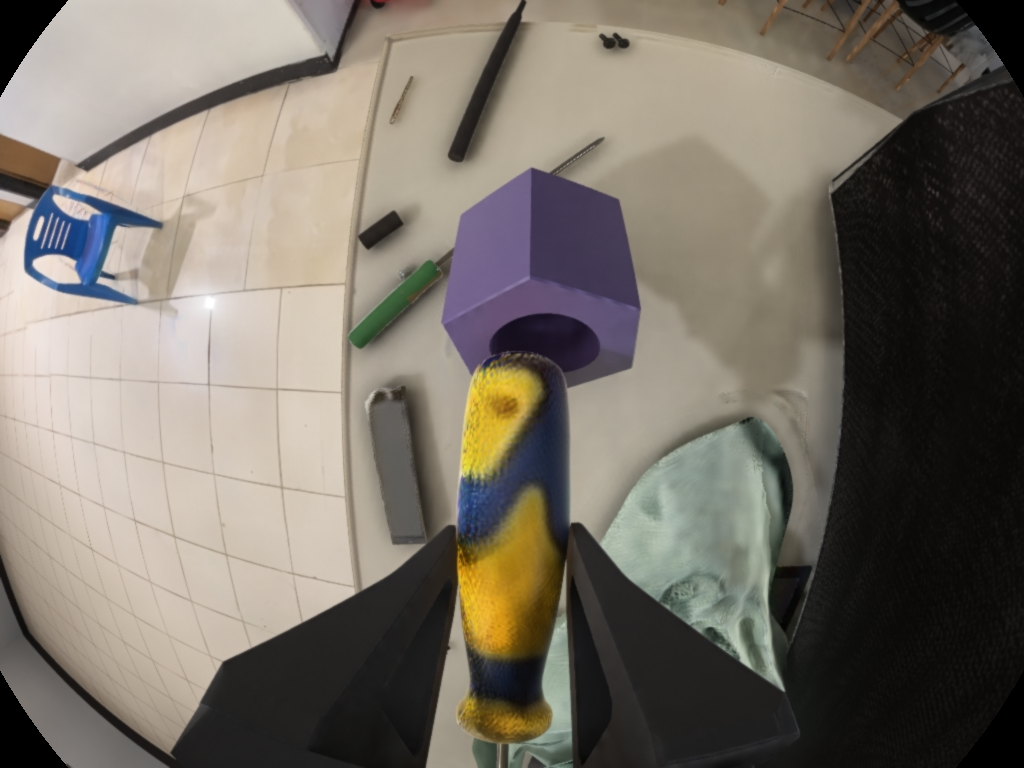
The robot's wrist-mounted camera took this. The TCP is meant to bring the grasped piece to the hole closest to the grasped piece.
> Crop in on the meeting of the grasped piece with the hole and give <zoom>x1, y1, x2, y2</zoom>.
<zoom>200, 150, 740, 690</zoom>
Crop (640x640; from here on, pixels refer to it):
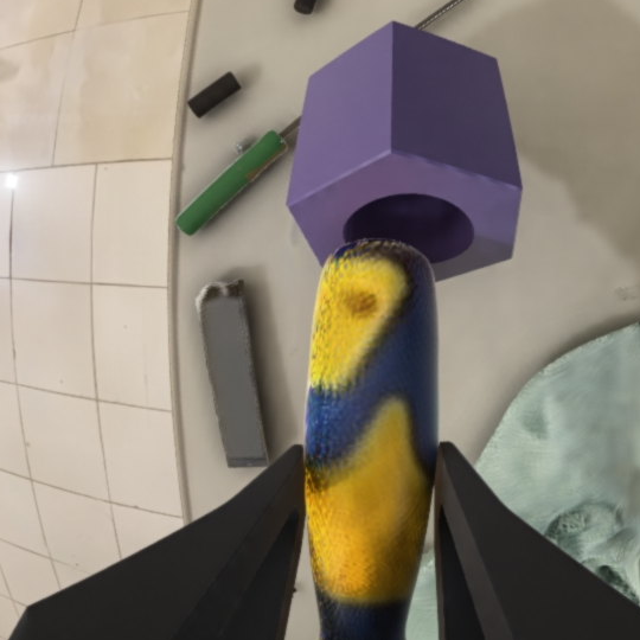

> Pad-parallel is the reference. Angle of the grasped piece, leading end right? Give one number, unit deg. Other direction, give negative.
-1

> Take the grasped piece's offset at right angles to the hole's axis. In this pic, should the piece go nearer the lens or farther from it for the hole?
Nearer

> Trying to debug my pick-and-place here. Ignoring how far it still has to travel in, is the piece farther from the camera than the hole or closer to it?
Farther

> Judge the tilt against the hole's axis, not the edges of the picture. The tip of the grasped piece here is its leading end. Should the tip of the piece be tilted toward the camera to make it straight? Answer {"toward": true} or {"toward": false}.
{"toward": false}

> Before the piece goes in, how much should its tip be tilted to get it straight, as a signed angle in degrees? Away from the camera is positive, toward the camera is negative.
+7°

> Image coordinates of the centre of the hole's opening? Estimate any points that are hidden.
[409, 234]

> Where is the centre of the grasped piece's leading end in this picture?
[378, 251]

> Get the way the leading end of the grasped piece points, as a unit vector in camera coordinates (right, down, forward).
[0.04, -0.94, 0.34]

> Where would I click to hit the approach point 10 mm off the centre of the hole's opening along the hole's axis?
[409, 270]

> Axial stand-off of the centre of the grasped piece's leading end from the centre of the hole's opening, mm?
2.7 mm

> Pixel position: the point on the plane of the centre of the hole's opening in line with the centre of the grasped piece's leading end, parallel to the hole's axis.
[379, 242]
